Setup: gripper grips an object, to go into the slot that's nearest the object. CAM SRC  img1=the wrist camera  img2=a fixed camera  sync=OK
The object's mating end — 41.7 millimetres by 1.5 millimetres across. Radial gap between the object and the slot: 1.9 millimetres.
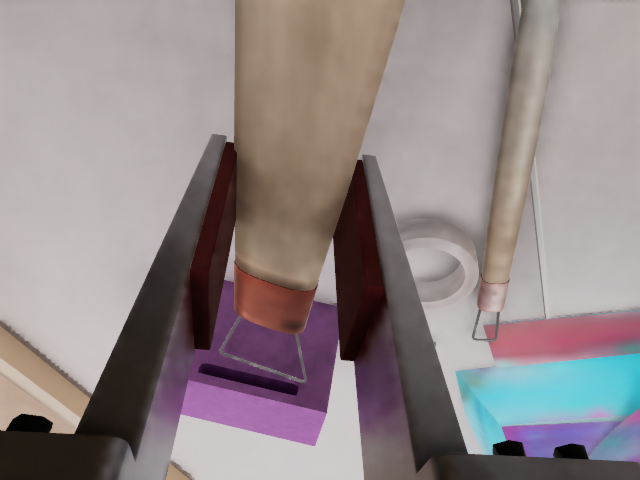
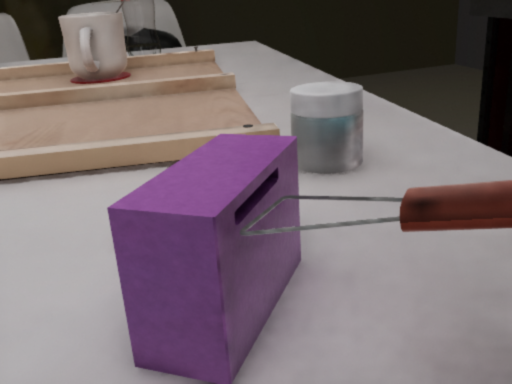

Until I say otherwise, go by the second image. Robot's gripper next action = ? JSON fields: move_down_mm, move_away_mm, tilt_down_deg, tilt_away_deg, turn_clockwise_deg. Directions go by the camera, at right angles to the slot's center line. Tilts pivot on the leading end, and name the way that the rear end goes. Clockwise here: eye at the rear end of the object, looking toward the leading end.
{"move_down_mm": -6.7, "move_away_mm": 2.3, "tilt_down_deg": 7, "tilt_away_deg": 6, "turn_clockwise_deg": -5}

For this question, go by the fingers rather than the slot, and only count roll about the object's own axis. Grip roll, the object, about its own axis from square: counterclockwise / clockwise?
clockwise
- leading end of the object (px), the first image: (262, 368)
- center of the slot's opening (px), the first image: (248, 378)
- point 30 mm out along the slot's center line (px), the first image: (251, 340)
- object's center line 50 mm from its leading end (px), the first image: (270, 316)
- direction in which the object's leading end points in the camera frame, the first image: [-0.16, 0.61, 0.78]
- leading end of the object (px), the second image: (261, 213)
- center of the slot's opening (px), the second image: (258, 194)
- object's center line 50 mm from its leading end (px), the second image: (411, 205)
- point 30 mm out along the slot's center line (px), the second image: (344, 200)
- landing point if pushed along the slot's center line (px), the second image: (255, 213)
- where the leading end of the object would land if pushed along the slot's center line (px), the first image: (262, 370)
